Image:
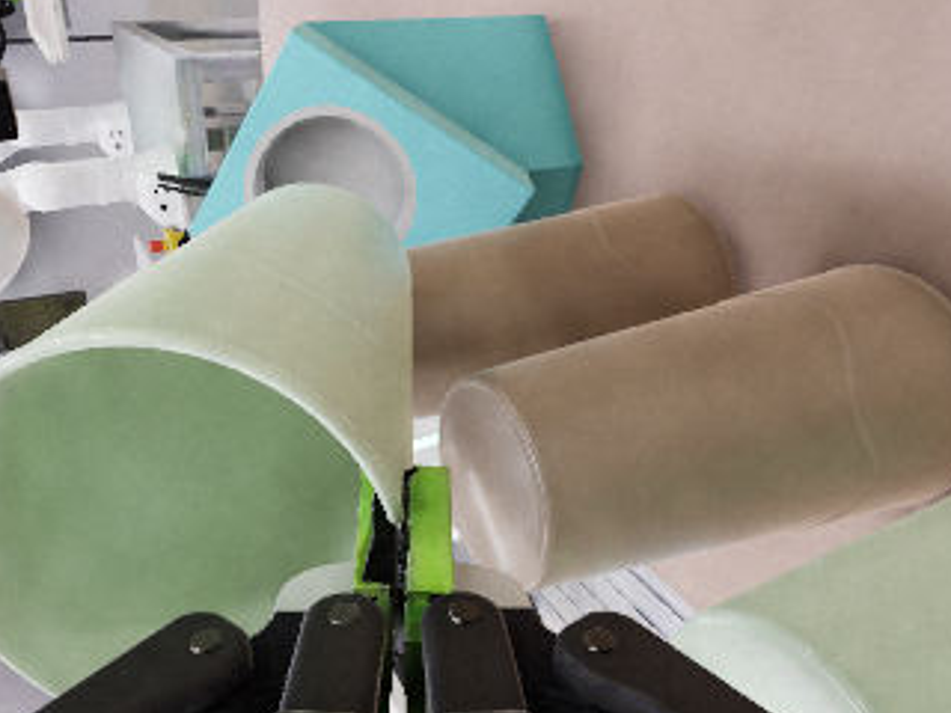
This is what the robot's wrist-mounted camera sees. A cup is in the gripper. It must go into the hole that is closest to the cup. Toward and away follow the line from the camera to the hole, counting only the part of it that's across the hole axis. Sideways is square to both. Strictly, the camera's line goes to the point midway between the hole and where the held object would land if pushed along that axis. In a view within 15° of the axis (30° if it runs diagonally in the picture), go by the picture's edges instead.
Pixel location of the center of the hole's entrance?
(330, 196)

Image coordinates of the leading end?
(315, 279)

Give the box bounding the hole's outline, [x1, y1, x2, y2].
[253, 115, 407, 269]

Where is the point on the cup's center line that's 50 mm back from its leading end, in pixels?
(287, 333)

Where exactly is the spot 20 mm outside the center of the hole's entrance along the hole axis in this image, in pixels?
(326, 207)

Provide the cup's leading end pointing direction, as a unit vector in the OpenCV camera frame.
[0.08, -0.46, 0.88]

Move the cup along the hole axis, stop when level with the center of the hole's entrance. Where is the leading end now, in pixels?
(343, 192)

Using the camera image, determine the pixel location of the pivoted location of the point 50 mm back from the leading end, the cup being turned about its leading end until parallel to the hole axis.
(296, 338)

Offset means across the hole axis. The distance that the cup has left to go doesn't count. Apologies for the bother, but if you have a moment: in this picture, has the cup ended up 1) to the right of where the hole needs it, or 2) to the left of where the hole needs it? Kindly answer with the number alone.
1

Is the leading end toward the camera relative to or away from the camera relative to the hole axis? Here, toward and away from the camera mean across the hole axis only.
Toward

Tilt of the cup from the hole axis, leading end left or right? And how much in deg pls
Right, 4 degrees

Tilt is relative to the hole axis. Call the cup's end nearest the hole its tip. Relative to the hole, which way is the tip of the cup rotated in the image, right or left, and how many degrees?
Right, 4 degrees
